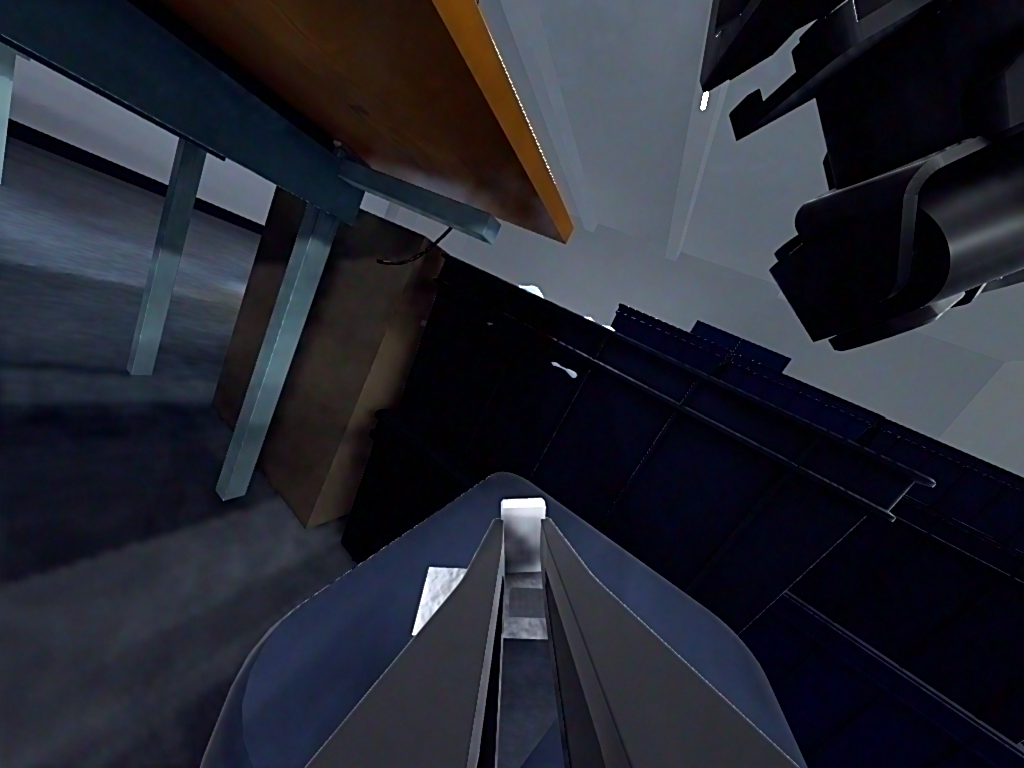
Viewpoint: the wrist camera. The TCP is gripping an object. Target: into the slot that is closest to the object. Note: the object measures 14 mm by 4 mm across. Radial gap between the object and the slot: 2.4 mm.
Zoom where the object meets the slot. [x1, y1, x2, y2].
[420, 440, 620, 640]
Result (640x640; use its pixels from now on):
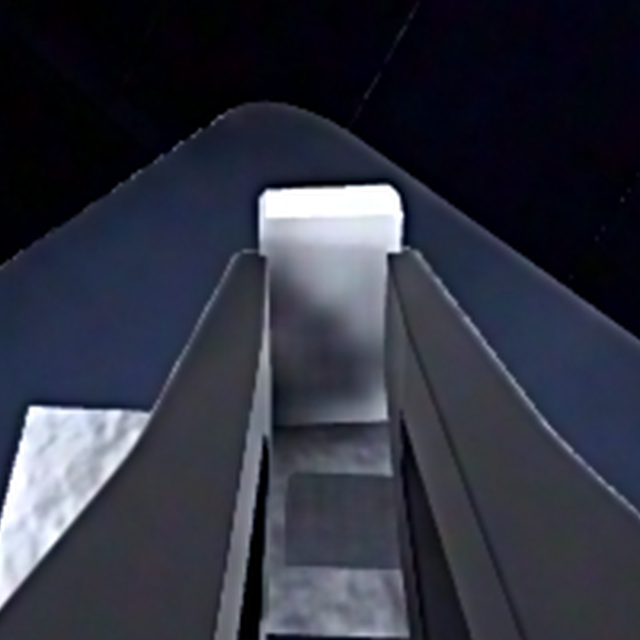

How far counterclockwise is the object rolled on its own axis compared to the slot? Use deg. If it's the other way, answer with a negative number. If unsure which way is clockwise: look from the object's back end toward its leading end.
1

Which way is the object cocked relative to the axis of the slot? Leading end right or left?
right

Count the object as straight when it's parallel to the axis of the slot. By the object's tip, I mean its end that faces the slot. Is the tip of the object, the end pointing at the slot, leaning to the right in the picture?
Yes

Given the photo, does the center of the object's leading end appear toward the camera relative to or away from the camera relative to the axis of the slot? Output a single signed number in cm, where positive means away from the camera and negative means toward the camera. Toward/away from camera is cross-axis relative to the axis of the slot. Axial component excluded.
0.88

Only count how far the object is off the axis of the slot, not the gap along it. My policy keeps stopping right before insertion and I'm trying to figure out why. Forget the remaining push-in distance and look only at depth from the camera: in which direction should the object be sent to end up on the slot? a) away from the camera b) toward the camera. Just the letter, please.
b

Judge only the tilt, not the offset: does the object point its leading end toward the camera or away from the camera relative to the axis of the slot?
toward

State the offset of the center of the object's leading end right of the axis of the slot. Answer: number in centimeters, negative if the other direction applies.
-0.66
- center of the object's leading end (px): [330, 405]
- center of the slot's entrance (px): [377, 520]
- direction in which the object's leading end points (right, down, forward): [0.02, 0.94, 0.34]
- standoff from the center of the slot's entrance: 0.26 cm
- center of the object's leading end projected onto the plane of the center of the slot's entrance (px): [328, 421]
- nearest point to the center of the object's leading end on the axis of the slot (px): [380, 504]
